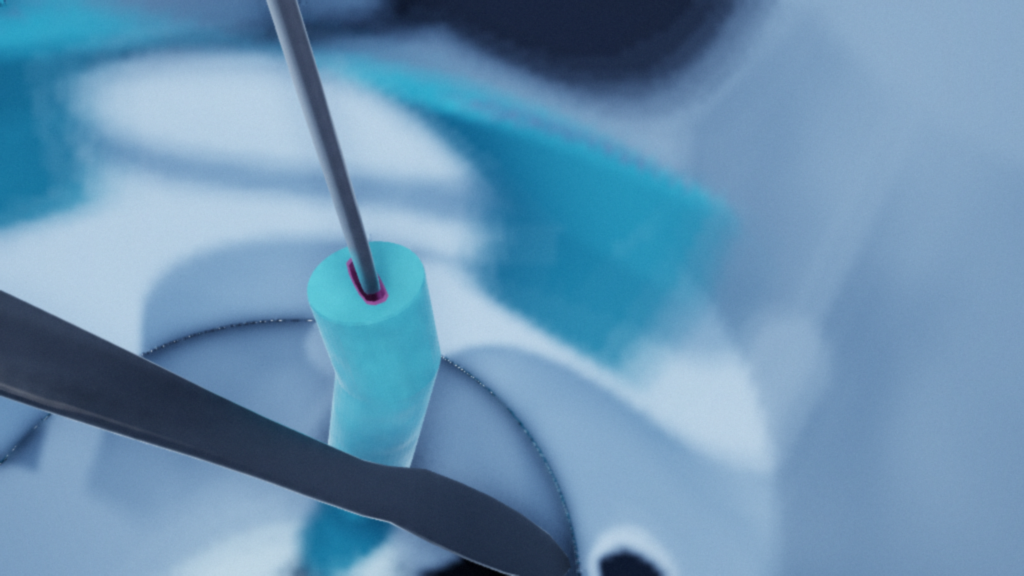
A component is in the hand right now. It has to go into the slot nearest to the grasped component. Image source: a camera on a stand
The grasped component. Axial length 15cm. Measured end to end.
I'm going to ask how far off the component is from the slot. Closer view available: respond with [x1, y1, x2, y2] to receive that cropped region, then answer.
[210, 60, 520, 370]
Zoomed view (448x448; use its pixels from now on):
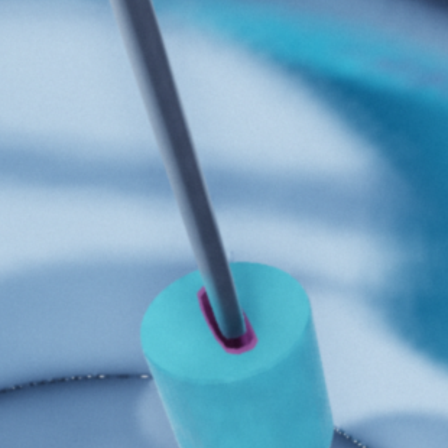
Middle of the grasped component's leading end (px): (231, 327)
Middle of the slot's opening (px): (225, 317)
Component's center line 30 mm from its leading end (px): (162, 107)
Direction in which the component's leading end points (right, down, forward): [0.07, 0.71, 0.70]
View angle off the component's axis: 48 degrees

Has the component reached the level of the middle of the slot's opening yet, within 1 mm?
Yes
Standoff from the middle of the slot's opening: 1 mm
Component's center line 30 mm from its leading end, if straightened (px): (170, 106)
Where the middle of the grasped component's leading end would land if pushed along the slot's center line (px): (232, 331)

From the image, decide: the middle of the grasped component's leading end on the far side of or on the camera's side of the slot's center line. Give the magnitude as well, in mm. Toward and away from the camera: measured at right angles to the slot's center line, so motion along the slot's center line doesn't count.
Camera's side, 3 mm

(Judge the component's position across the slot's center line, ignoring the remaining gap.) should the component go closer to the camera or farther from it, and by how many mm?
farther from the camera, 3 mm

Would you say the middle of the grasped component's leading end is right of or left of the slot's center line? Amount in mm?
0 mm

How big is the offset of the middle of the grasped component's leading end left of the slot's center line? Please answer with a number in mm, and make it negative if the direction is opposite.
0
